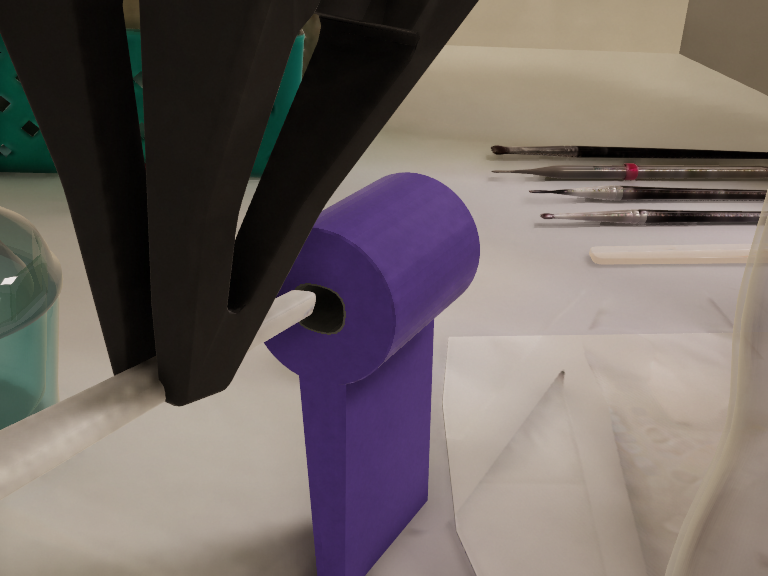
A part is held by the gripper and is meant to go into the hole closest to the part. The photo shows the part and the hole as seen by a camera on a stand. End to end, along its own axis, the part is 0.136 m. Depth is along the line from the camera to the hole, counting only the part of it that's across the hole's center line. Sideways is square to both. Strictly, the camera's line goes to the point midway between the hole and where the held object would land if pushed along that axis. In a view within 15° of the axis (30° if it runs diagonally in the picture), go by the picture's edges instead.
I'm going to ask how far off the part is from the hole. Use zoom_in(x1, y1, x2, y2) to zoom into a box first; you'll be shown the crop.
zoom_in(230, 200, 410, 380)
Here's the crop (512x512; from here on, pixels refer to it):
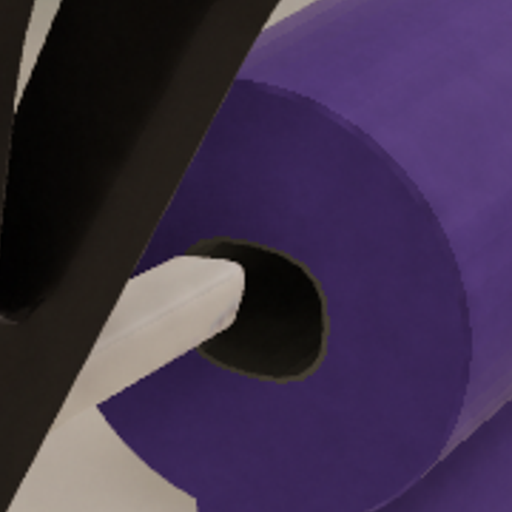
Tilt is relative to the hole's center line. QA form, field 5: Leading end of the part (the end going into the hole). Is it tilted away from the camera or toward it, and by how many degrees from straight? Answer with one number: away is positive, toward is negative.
3.1°
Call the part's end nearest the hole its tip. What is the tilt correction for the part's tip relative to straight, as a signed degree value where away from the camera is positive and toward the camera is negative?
-3.1°
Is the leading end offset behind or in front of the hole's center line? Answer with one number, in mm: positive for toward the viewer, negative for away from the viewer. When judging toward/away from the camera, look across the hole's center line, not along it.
+7
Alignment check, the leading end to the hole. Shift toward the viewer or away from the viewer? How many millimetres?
7 mm away
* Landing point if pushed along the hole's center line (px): [297, 231]
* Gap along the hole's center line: 10 mm
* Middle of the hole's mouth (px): [251, 310]
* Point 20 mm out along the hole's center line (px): [101, 416]
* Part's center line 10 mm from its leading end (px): [151, 319]
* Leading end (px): [228, 278]
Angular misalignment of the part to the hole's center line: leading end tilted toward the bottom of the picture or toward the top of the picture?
Down
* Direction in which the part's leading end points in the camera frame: [0.42, -0.25, 0.87]
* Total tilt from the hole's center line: 4.5°
